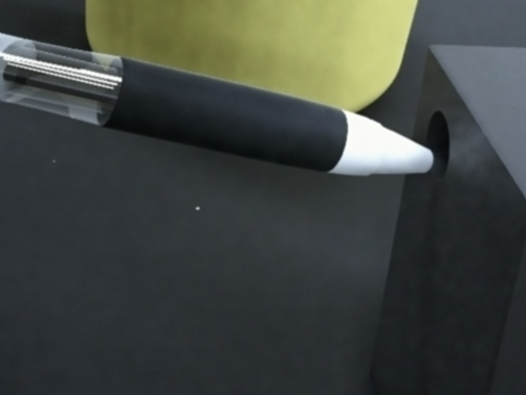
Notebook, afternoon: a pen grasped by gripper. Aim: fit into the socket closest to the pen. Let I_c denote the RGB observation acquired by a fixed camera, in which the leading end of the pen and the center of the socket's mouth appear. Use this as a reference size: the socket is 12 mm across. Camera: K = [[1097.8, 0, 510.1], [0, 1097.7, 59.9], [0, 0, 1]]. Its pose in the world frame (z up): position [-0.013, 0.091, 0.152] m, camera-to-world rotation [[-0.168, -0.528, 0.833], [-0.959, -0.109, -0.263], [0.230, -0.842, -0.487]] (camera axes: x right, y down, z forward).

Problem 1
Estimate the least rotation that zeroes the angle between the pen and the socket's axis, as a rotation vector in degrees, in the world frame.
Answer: [-17, -3, -3]
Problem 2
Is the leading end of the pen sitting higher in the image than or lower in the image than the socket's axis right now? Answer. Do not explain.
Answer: Lower
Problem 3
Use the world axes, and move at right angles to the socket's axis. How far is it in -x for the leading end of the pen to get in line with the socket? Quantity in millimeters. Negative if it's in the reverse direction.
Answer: -1.0
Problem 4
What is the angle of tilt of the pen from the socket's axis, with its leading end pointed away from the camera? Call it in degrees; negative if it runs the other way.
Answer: +12.9
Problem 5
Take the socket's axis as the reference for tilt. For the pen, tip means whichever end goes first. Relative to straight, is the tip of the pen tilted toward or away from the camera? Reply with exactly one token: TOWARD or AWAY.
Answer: AWAY
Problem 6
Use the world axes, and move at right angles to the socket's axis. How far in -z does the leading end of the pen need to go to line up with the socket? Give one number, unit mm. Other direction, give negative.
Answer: -2.5
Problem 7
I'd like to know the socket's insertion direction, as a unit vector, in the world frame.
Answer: [0.15, -0.99, 0.00]
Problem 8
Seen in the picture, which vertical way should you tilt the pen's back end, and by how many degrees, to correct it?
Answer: Down, 11.2°
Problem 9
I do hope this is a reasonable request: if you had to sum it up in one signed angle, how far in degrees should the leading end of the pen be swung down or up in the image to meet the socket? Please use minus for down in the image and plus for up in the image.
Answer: +11.2°
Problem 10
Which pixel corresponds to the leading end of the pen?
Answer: (427, 161)
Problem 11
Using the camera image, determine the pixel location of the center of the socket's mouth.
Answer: (437, 146)
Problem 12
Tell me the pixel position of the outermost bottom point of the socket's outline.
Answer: (437, 181)
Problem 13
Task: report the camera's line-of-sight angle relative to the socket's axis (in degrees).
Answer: 70.9°
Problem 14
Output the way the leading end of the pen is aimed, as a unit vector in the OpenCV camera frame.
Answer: [0.80, 0.24, 0.56]
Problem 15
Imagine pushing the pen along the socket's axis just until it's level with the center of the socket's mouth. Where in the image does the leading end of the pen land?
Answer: (436, 161)
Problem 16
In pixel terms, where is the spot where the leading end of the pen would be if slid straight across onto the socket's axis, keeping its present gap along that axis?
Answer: (429, 146)
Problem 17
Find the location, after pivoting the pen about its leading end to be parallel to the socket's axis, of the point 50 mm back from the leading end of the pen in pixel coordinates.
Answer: (114, 164)
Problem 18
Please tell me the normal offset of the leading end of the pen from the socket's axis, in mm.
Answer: 2.7 mm
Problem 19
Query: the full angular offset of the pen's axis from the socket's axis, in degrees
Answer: 17.0°
